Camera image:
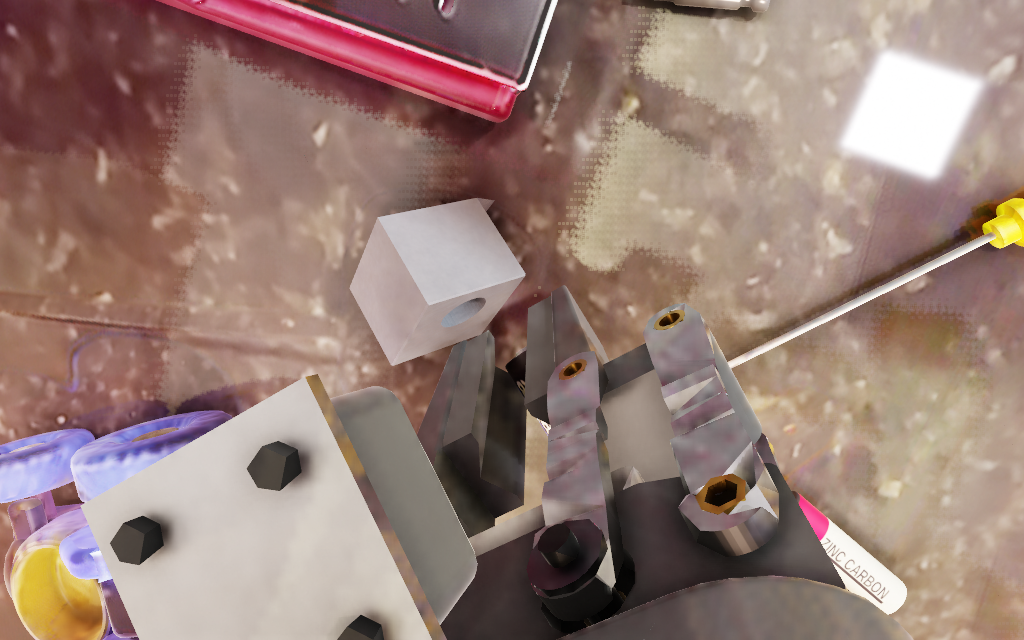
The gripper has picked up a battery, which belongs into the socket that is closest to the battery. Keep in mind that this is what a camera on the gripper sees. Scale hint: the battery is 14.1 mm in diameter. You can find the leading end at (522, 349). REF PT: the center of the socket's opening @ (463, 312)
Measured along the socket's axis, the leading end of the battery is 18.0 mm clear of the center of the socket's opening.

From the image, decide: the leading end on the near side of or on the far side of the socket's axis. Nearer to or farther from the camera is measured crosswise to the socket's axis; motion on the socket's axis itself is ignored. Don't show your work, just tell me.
far side
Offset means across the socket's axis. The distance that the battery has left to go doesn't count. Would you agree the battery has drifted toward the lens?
No
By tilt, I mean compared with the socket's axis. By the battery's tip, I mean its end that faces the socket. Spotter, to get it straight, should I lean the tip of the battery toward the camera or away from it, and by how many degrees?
Away from the camera, 7°
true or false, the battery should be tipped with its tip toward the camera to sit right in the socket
false
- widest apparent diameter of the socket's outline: 51 px
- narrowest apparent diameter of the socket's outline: 17 px
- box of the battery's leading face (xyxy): [502, 336, 542, 362]
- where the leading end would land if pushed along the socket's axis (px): (491, 298)
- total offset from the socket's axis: 9.3 mm
